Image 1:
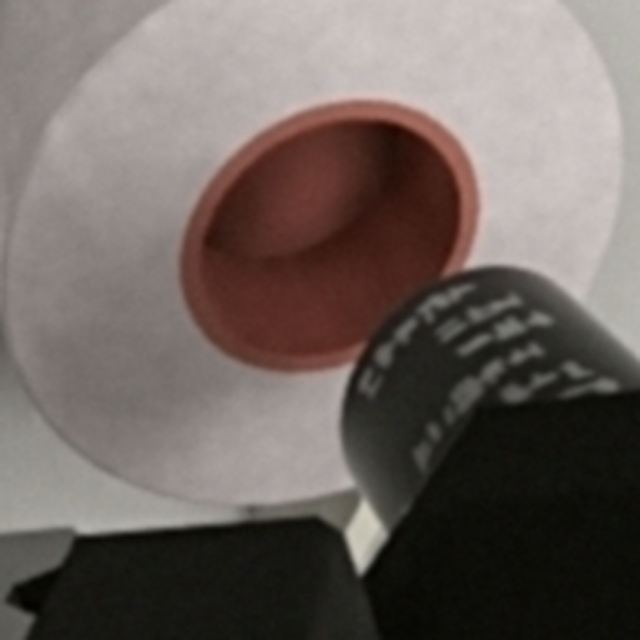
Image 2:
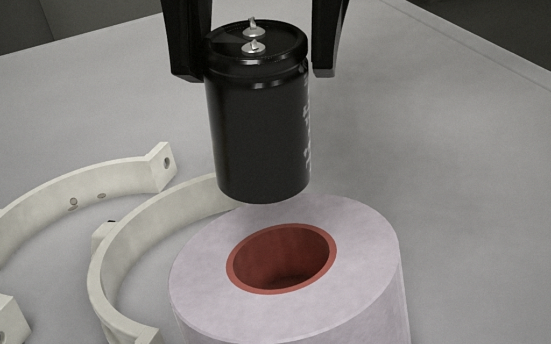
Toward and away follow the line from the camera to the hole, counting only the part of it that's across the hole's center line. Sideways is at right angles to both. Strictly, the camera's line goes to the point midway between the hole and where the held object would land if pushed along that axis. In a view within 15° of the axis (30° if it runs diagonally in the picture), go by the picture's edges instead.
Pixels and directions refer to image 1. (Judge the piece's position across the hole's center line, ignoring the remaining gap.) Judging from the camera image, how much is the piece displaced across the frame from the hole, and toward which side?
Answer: 3.7 mm toward the right

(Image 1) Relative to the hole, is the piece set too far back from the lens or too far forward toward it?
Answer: Too far forward toward the lens, 0.7 mm.

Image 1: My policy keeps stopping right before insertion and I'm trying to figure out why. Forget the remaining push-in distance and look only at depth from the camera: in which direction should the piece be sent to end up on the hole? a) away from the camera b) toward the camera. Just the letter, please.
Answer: a

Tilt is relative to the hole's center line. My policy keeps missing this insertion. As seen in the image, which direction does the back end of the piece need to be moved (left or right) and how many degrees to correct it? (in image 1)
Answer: Left, 5 degrees

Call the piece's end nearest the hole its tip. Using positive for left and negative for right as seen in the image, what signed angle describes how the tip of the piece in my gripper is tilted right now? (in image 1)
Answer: 5°

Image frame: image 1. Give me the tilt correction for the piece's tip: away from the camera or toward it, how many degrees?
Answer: Toward the camera, 8°

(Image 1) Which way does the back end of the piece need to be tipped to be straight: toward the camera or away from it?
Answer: The back end needs to be tipped away from the camera.

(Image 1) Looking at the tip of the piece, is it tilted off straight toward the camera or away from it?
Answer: Away
